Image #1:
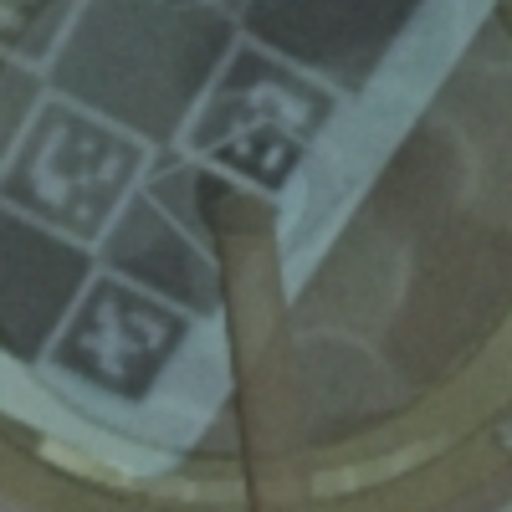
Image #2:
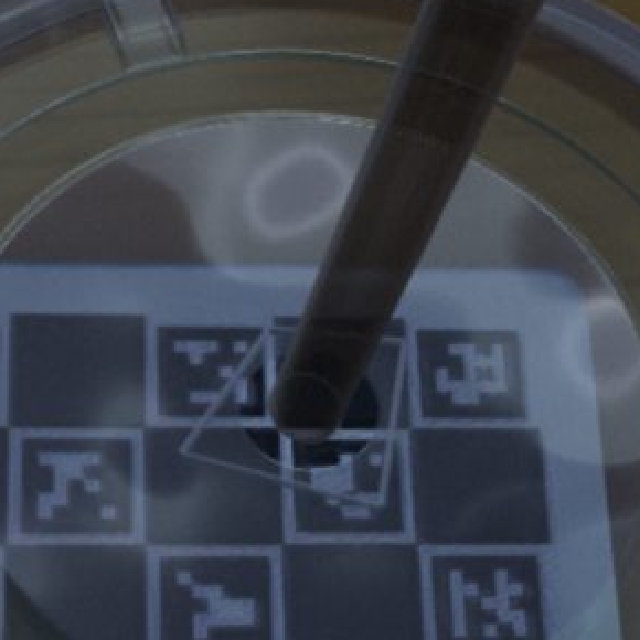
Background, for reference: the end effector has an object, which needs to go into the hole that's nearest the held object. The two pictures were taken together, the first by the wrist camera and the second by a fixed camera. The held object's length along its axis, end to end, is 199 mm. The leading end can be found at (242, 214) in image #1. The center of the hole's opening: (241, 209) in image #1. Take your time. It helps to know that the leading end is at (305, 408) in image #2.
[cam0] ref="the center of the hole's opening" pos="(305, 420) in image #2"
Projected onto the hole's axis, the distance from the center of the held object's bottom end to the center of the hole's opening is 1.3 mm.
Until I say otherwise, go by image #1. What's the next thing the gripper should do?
Swing the object's rear end 13° toward the camera, pivoting on its leading end. Then push it straight in.
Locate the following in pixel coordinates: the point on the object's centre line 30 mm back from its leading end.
(271, 431)
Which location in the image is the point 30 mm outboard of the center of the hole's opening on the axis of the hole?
(260, 366)
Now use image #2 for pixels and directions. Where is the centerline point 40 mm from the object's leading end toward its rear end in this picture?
(428, 127)
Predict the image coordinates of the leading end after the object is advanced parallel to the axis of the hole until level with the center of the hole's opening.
(304, 417)
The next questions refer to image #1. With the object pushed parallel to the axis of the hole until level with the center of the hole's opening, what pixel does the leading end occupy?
(241, 207)
